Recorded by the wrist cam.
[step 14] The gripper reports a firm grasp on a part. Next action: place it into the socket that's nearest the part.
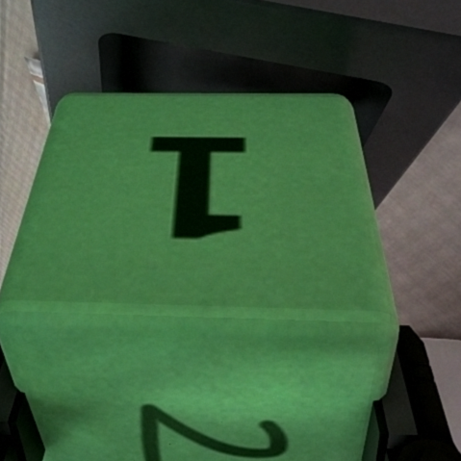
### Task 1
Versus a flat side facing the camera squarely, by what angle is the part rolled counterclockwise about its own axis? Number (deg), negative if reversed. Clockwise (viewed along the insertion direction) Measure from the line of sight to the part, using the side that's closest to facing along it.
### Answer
2
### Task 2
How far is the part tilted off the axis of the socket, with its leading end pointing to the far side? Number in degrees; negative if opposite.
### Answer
21
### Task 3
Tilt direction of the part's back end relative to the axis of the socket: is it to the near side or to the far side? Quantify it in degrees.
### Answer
Near side, 21°
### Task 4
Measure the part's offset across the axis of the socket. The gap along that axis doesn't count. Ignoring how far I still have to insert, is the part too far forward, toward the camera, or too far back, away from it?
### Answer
It's too far back.
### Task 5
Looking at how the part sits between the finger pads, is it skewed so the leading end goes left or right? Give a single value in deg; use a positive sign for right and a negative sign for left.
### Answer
0
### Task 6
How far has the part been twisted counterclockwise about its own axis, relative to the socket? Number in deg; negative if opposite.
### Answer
9
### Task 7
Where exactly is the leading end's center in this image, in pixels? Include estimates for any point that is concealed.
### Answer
[207, 194]
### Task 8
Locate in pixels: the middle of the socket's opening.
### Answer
[230, 133]
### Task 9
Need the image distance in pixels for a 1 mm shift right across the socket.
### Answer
3.5
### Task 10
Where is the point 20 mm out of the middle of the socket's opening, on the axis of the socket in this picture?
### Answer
[219, 194]
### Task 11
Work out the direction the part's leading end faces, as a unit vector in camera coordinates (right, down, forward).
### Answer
[0.08, -0.65, 0.75]
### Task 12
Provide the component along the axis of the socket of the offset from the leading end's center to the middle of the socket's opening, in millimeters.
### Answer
20 mm
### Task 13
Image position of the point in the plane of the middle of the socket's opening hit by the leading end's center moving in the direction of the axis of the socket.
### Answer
[218, 133]
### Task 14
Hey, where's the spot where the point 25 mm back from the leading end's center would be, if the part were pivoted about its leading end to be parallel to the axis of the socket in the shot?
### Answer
[192, 279]
